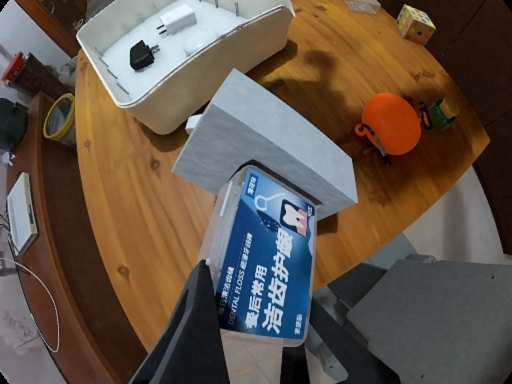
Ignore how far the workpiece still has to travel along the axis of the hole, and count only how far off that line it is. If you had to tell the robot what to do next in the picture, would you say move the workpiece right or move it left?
I'd say move it right.

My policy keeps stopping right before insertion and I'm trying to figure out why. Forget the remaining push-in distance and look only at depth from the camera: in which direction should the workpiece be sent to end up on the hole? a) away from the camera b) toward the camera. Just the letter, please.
a

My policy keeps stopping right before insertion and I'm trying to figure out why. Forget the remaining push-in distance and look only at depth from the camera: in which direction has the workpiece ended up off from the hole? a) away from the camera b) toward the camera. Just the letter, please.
b

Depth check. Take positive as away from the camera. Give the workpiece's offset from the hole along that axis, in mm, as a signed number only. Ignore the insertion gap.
-2.7
